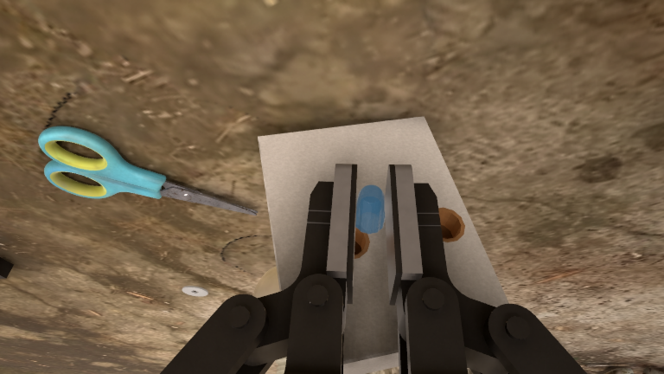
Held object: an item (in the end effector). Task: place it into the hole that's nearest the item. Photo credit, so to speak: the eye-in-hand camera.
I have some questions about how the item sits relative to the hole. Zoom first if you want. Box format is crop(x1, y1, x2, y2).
crop(320, 170, 450, 300)
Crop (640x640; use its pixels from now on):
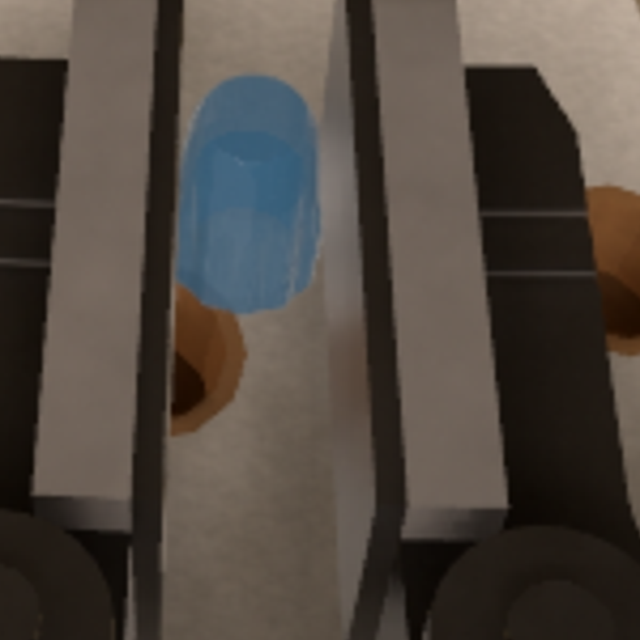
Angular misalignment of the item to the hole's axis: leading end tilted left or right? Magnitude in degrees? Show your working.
Leading end at x=242, y=251
10 mm back along its center line: x=249, y=175
If it were straight, that would be at x=261, y=180
The difference has a component of 12.3 px left
At about 14.45 px/mm, that's 12.3 / 14.45 = 0.9 mm
Its back end leans asin(0.9 / 10) = 5° that way, so its leading end points right
Answer: Right, 5°
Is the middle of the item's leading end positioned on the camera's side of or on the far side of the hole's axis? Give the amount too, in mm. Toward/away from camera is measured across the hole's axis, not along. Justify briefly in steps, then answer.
Leading end at x=242, y=251, hole at x=144, y=346
Gap along the axis ≈ 6.8 mm
Pushed straight in, it lands at x=231, y=295
Its miss has a component of 69.9 px away from the camera
Scale that way ≈ 11.62 px/mm
Offset = 69.9 / 11.62 = 6.0 mm
Answer: Far side, 6.0 mm
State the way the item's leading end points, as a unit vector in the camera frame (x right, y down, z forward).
[0.03, 0.60, 0.80]
